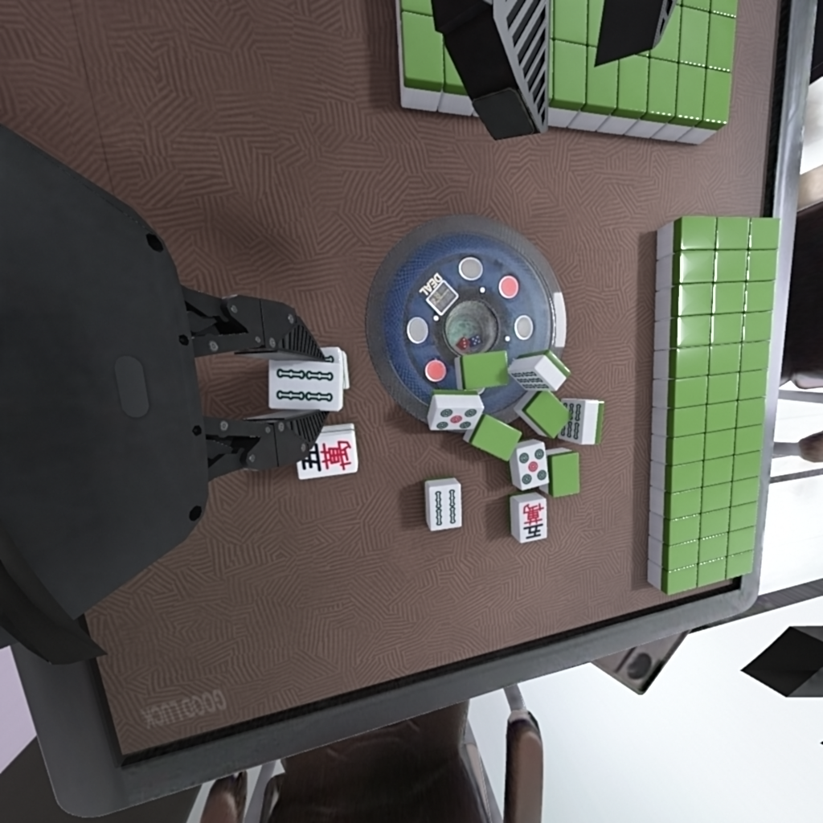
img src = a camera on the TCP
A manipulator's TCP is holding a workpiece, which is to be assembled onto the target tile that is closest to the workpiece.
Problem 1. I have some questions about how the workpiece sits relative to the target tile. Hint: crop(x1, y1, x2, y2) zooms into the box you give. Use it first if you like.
crop(260, 320, 390, 450)
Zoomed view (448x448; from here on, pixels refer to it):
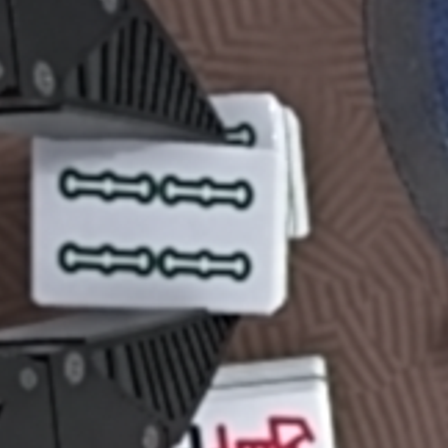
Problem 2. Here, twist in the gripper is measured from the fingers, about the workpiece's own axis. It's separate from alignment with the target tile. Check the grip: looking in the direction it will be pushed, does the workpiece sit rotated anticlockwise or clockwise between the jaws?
It sits rotated clockwise between the jaws.
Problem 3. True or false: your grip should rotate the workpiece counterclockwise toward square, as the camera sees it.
True
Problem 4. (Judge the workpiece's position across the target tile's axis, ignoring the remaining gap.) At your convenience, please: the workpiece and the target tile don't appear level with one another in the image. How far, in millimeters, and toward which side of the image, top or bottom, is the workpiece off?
Toward the bottom, 13.0 mm
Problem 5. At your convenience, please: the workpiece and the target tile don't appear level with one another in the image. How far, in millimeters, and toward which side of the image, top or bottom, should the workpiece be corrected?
Toward the top, 13.0 mm
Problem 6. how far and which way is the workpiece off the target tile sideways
1.7 mm right
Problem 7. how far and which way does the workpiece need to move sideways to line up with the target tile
1.7 mm left
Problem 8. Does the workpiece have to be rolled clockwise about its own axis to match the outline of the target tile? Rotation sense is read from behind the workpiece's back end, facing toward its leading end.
No
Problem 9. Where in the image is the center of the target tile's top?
(175, 171)
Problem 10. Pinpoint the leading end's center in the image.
(182, 226)
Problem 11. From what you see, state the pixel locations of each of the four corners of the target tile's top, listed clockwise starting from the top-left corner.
(55, 99), (274, 92), (288, 240), (74, 252)
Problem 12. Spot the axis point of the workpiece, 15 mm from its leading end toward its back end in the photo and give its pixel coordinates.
(167, 226)
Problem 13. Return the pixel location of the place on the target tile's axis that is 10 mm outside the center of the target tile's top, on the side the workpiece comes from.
(165, 169)
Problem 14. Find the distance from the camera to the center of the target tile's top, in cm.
22.4 cm
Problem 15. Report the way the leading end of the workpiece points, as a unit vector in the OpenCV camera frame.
[-0.17, -0.10, 0.98]
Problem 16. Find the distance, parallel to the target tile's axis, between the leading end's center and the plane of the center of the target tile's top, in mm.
Unclear from nearly end-on: probably 0 to 18 mm. A look from the side would settle it.
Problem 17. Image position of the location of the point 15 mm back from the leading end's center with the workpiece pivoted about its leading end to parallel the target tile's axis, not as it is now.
(167, 226)
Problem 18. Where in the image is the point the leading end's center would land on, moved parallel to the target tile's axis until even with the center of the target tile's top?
(185, 226)
